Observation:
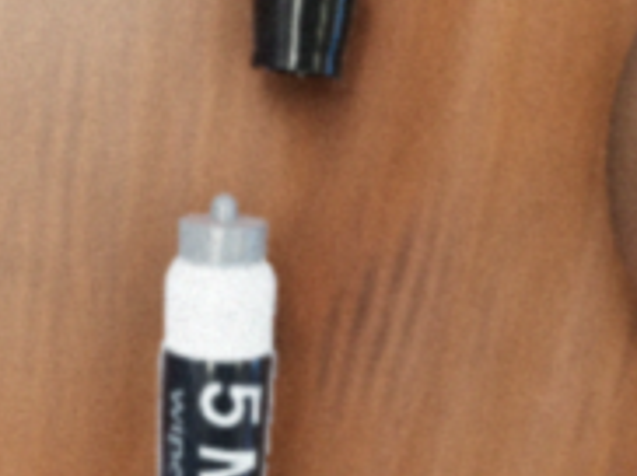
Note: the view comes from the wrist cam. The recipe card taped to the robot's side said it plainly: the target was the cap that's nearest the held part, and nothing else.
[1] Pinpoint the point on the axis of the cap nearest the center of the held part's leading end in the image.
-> [282, 189]
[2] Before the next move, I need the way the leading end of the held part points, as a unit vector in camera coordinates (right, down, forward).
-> [0.03, -0.95, -0.30]
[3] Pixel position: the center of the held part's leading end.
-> [224, 194]
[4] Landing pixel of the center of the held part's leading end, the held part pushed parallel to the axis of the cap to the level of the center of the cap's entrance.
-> [239, 63]
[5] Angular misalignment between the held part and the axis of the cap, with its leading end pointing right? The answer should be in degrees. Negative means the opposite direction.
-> -4
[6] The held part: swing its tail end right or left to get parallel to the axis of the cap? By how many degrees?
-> 4° left
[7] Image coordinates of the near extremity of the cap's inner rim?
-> [297, 72]
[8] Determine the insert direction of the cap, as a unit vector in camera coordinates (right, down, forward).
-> [0.10, -0.94, -0.32]
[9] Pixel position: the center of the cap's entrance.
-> [295, 73]
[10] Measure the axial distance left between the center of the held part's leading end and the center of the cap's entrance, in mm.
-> 19.3
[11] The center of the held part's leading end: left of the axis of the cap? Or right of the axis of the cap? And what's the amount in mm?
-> 8.7 mm left
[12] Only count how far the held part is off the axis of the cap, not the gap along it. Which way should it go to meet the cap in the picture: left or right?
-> Right
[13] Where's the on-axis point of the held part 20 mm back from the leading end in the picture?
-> [219, 325]
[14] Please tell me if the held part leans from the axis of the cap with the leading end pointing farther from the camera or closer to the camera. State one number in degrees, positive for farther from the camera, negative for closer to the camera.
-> 1
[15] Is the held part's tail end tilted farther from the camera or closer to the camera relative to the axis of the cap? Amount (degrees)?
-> 1° closer
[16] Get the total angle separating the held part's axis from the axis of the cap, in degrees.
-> 4
